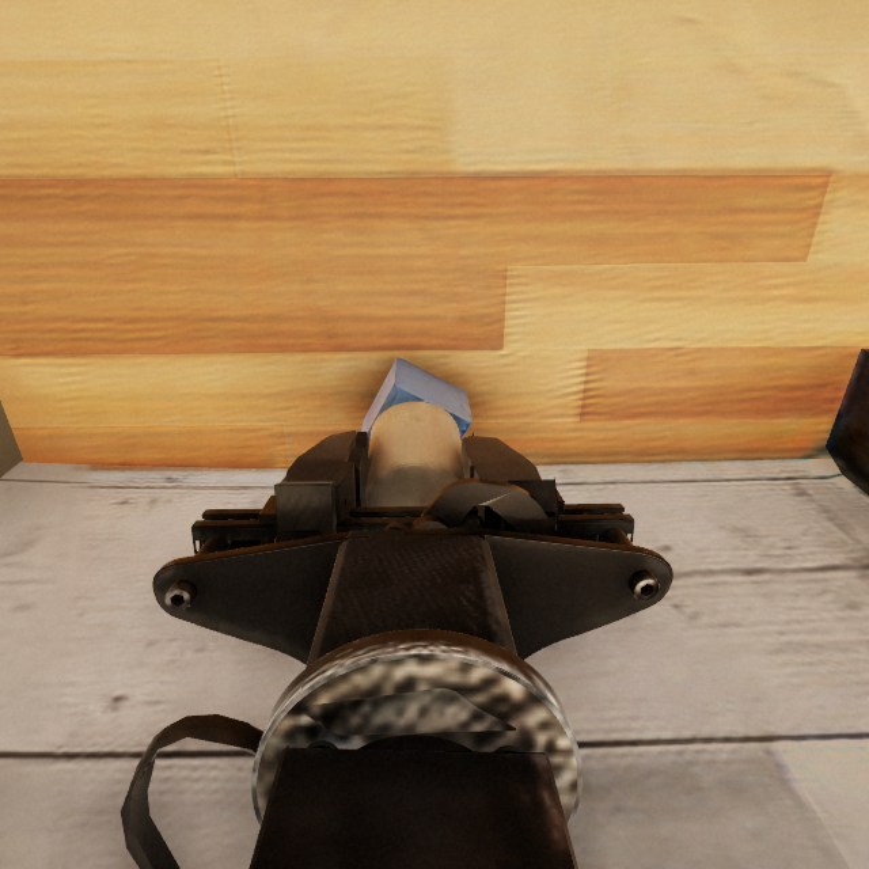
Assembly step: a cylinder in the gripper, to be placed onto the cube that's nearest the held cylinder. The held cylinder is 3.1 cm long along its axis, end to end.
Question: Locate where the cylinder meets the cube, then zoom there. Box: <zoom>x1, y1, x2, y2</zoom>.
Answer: <zoom>260, 270, 540, 550</zoom>
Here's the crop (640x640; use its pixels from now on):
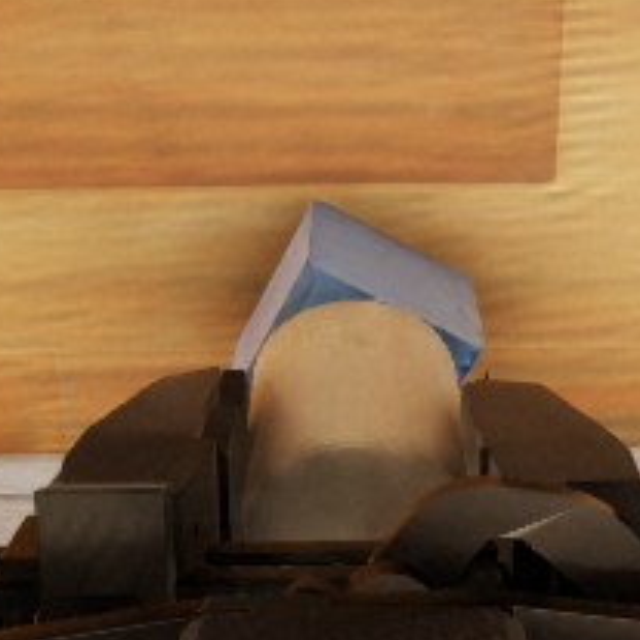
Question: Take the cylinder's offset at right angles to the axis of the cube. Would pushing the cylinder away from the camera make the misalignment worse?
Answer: No
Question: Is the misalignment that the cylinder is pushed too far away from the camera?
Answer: No
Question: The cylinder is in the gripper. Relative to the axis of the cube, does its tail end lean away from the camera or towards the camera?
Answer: away
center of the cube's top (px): (353, 386)
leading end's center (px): (354, 379)
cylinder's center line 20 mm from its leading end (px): (356, 474)
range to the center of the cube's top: 19.3 cm
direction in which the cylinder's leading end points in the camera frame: [-0.03, -0.61, 0.79]
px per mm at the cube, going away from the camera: 5.9
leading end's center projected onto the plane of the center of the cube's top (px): (355, 357)
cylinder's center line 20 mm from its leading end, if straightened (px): (354, 450)
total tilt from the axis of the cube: 10.9°
